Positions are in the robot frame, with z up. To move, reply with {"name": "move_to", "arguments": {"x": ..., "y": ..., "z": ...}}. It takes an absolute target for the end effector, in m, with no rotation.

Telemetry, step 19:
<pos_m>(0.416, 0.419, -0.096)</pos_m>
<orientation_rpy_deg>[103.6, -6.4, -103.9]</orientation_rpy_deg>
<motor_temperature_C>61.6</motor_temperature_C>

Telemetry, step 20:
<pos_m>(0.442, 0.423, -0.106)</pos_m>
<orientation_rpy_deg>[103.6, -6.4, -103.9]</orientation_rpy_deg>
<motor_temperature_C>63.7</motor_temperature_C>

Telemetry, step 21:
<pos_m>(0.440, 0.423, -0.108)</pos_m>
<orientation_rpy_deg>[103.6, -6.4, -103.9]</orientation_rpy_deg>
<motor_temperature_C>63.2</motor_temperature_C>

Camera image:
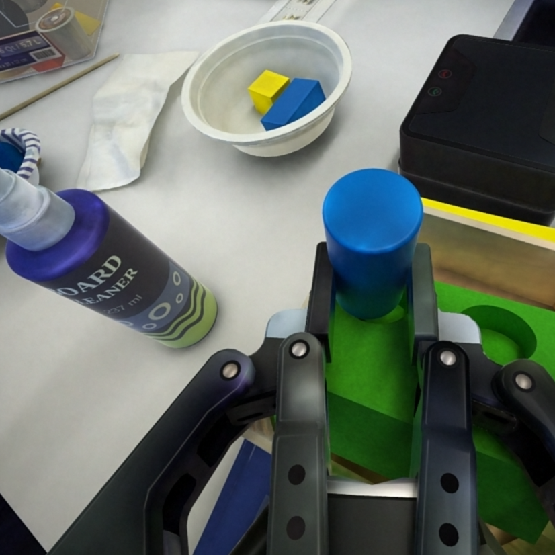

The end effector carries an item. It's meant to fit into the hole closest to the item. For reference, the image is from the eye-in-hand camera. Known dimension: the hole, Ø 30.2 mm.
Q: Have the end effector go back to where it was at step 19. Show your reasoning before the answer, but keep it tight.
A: Now at (0.440, 0.423, -0.108)
Move by (-0.024, -0.004, 0.012)
x: 0.440 - 0.024 = 0.416
y: 0.423 - 0.004 = 0.419
z: -0.108 + 0.012 = -0.096
Answer: {"name": "move_to", "arguments": {"x": 0.416, "y": 0.419, "z": -0.096}}
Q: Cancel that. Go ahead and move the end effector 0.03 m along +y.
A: {"name": "move_to", "arguments": {"x": 0.440, "y": 0.453, "z": -0.108}}
